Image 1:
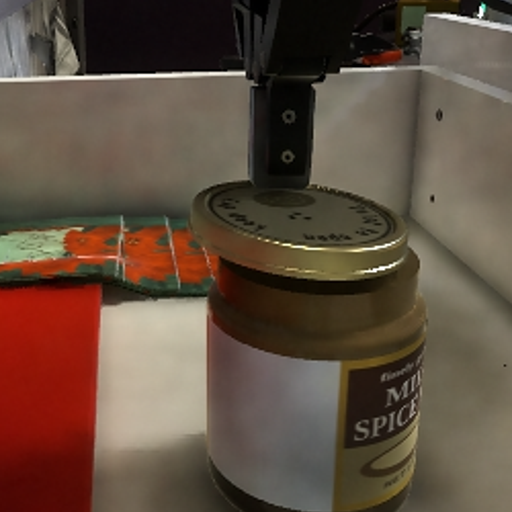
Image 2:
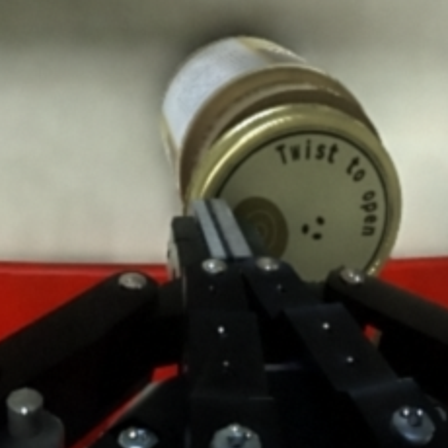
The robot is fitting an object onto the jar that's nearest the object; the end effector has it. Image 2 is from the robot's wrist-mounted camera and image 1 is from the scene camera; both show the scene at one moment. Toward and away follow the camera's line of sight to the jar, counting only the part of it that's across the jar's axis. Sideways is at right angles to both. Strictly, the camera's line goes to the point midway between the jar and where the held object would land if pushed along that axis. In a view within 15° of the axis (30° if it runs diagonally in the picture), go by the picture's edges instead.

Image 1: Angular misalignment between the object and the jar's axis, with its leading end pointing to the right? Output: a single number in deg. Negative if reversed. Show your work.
Leading end at [295, 235]
10 mm back along its center line: [298, 207]
If it were straight, that would be at [296, 207]
The difference has a component of 2.8 px to the right
At about 3.06 px/mm, that's 2.8 / 3.06 = 0.9 mm
Its rear end leans asin(0.9 / 10) = 5° that way, so its leading end points to the left
Final answer: -5
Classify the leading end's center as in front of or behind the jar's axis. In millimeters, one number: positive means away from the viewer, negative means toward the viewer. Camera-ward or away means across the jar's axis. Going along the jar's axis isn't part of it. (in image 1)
0.0
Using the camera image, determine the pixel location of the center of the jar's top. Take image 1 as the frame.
[316, 253]
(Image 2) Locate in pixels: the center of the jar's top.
[296, 188]
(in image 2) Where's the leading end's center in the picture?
[293, 216]
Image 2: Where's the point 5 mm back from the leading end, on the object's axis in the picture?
[298, 222]
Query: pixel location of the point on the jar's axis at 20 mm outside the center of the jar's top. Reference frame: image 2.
[316, 216]
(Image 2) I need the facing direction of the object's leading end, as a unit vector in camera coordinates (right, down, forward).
[0.01, -0.27, 0.96]
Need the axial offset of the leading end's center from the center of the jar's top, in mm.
6.0 mm
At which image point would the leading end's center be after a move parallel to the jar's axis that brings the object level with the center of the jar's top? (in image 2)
[288, 208]
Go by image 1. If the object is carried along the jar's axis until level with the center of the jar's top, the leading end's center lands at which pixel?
[294, 252]
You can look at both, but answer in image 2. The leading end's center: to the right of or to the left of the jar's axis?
left
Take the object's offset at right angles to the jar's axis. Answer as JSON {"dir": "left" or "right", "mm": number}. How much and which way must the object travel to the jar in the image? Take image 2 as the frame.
{"dir": "right", "mm": 6.0}
